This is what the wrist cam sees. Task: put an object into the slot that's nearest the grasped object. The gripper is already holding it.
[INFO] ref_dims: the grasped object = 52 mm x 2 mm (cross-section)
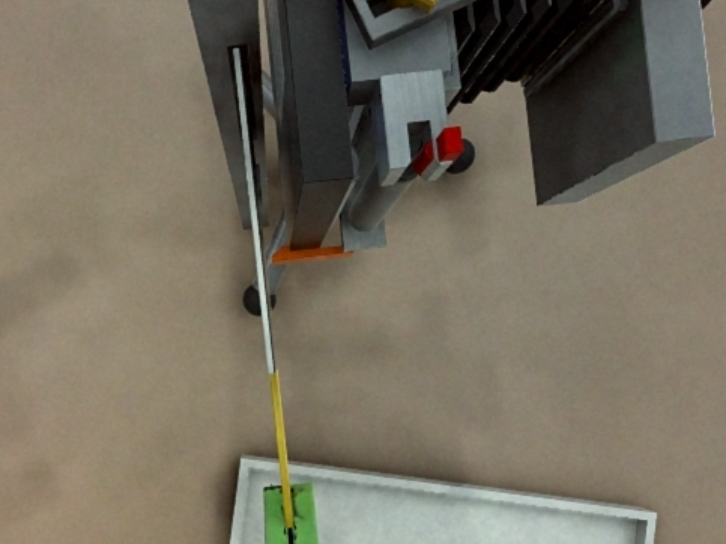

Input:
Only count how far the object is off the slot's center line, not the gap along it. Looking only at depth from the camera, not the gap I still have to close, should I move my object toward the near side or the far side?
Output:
Toward the far side.
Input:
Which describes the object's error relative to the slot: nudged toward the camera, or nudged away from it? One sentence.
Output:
It's nudged toward the camera.
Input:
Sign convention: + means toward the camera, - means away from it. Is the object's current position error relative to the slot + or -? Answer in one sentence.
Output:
The error is +.
